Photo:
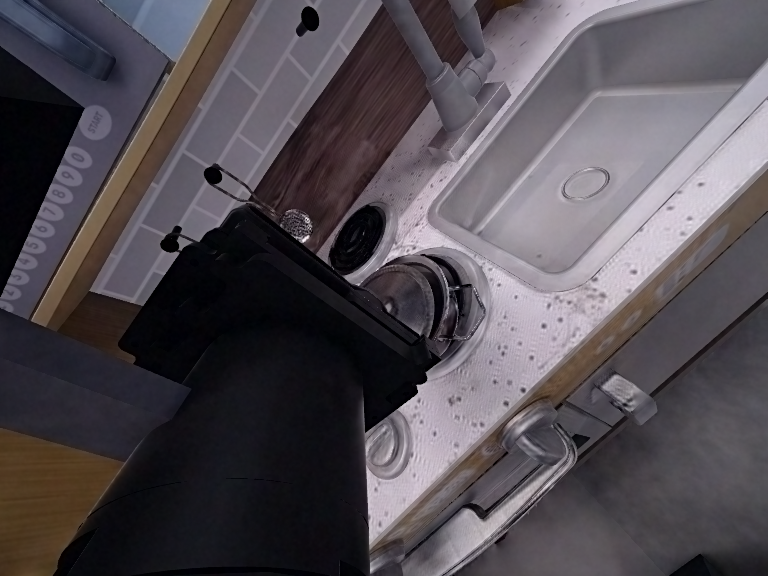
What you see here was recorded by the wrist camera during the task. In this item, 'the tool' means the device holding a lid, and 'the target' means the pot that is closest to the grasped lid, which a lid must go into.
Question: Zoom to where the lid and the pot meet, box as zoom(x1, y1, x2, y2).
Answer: zoom(240, 180, 510, 450)
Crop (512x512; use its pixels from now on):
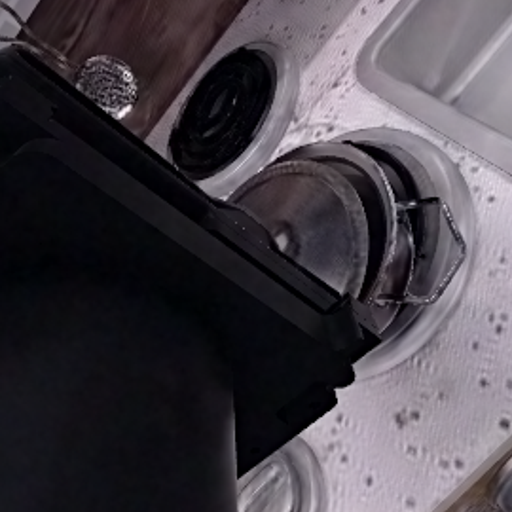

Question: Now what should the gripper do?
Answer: Tilt the lid's back end 3.3° away from the viewer, pivoting on its leading end. Shift the lid 10.0 mm toward the top of the picture. Then guide it straight in.

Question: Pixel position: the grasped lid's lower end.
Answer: x=268, y=261

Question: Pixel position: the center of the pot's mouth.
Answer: x=288, y=245

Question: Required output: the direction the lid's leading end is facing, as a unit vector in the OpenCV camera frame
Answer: [0.62, 0.38, 0.69]

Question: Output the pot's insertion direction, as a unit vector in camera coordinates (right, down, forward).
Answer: [0.65, 0.40, 0.64]

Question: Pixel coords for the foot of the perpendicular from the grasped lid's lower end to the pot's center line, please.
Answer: x=279, y=240

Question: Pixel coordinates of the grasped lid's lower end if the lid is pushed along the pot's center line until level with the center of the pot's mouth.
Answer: x=278, y=266

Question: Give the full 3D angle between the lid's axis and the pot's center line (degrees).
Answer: 3.3
